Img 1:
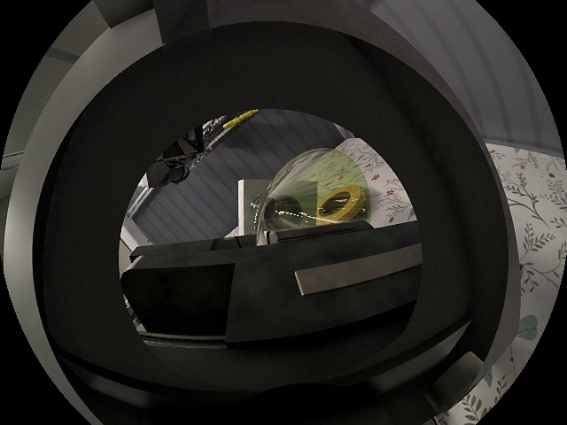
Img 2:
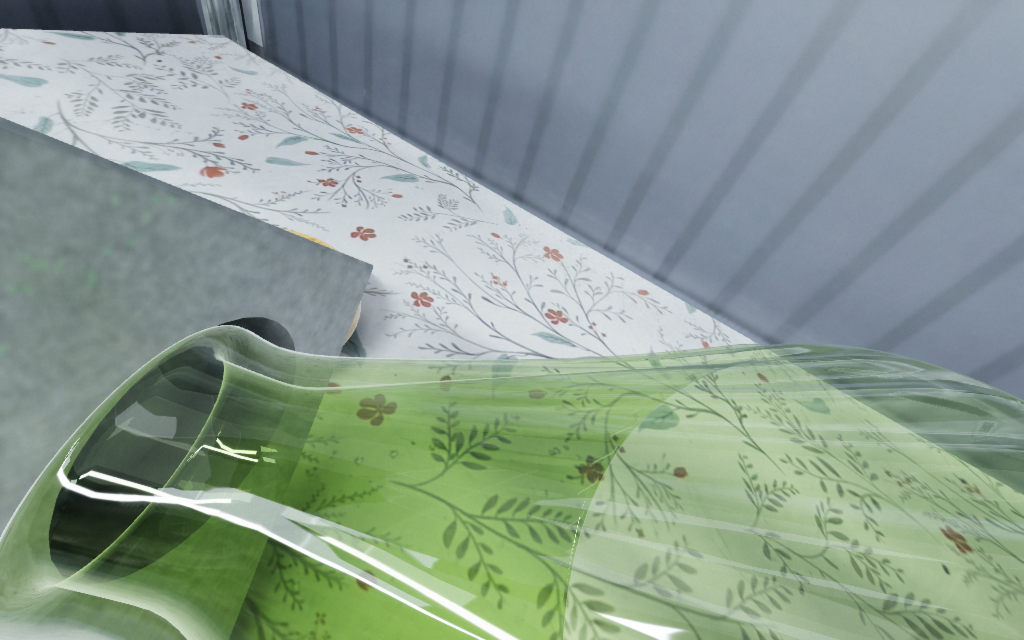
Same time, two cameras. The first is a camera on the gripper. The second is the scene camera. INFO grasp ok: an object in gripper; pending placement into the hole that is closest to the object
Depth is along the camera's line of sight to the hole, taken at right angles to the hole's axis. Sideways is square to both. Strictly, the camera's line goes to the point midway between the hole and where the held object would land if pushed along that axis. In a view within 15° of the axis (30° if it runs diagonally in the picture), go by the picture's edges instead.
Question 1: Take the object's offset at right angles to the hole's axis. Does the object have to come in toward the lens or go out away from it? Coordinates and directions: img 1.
out

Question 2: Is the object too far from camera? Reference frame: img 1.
No

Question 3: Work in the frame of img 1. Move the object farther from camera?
Yes

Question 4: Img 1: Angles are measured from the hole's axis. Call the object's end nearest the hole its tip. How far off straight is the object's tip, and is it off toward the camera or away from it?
14°, toward the camera

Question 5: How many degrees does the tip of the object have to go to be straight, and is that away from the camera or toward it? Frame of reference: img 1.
14°, away from the camera
